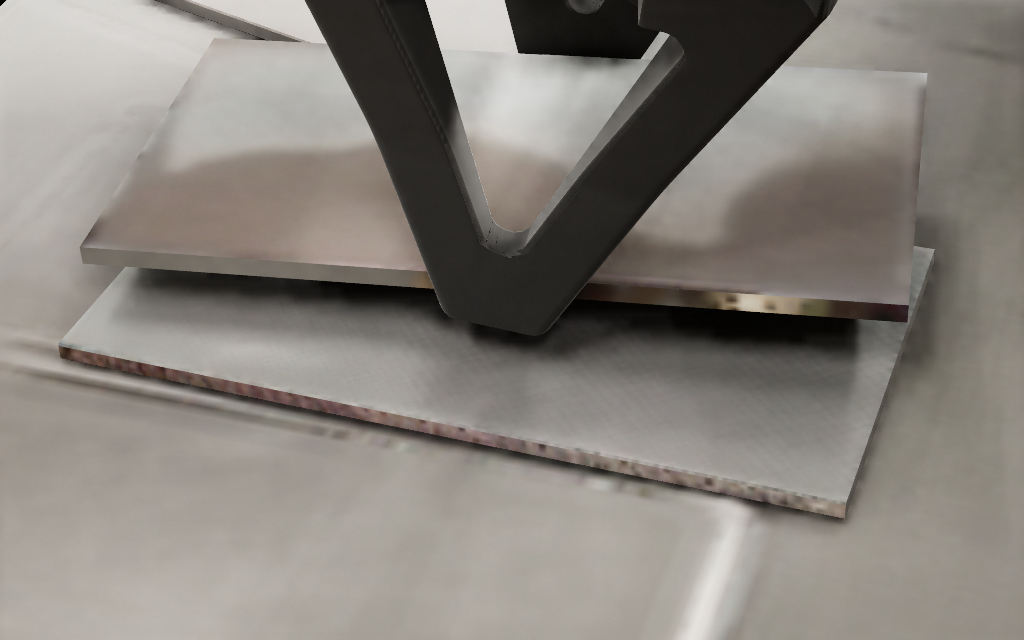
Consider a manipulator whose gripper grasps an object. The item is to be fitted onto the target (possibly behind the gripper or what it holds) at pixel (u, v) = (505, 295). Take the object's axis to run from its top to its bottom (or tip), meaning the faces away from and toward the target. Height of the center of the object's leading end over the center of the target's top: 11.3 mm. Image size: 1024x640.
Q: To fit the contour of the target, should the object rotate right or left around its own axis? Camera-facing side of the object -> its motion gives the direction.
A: Left
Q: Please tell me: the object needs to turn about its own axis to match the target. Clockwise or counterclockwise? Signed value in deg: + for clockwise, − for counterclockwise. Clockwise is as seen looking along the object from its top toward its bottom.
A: 9
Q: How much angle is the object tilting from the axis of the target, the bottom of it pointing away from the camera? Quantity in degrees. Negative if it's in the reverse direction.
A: 0
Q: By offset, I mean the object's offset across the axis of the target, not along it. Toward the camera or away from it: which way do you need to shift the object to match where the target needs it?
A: Toward
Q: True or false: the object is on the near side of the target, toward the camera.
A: False
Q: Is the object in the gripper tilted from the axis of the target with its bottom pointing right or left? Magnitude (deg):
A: Right, 1°
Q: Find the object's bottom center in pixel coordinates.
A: (524, 172)
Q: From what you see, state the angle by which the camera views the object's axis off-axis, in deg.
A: 58°
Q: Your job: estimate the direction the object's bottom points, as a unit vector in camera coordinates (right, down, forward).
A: [0.04, 0.81, 0.58]
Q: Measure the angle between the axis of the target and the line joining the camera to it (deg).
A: 55°
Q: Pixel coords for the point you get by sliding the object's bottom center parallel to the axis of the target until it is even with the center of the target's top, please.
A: (526, 235)
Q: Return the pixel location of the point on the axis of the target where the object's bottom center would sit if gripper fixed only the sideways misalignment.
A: (502, 230)
